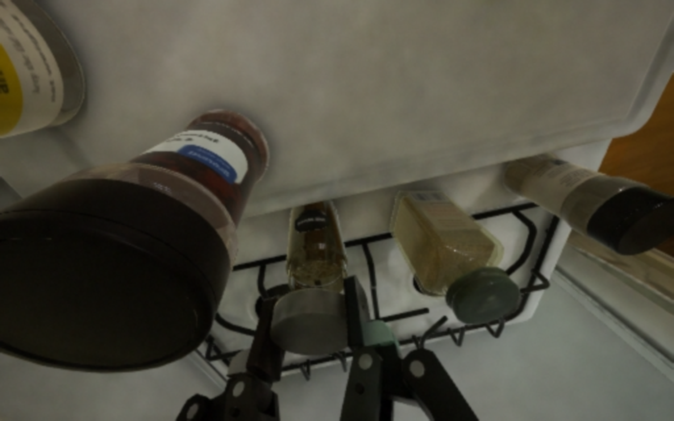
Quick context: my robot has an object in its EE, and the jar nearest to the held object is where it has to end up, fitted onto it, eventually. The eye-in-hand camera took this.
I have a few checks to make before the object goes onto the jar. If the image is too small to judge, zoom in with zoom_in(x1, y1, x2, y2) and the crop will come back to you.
zoom_in(230, 220, 380, 370)
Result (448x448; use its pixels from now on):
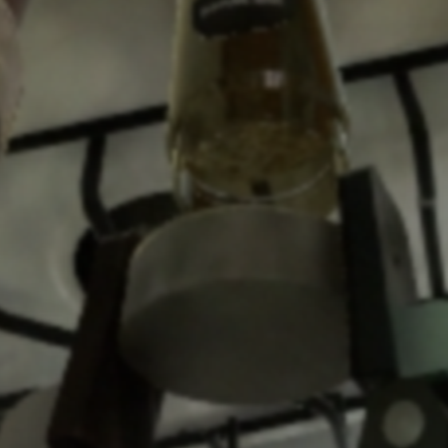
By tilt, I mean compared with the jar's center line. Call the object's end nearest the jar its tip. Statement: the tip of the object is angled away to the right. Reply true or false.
true
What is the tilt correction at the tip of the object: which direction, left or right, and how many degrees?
Left, 5°
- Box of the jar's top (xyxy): [172, 117, 350, 242]
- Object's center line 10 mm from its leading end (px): [250, 329]
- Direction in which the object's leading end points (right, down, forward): [-0.04, -0.59, 0.81]
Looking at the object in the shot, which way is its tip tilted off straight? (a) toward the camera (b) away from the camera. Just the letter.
a
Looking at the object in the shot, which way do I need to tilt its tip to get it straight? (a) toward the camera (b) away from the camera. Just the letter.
b
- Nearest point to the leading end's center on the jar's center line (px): [269, 284]
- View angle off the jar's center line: 48°
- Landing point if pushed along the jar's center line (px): [248, 175]
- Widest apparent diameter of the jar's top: 179 px
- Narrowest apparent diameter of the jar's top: 124 px
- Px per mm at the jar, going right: 4.6
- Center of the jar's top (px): [263, 183]
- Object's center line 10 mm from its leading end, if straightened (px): [255, 326]
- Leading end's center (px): [252, 276]
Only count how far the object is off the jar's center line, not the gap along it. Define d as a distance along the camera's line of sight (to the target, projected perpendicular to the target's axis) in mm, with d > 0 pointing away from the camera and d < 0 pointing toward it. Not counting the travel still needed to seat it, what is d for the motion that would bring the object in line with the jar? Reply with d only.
3
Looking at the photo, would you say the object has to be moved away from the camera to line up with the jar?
Yes
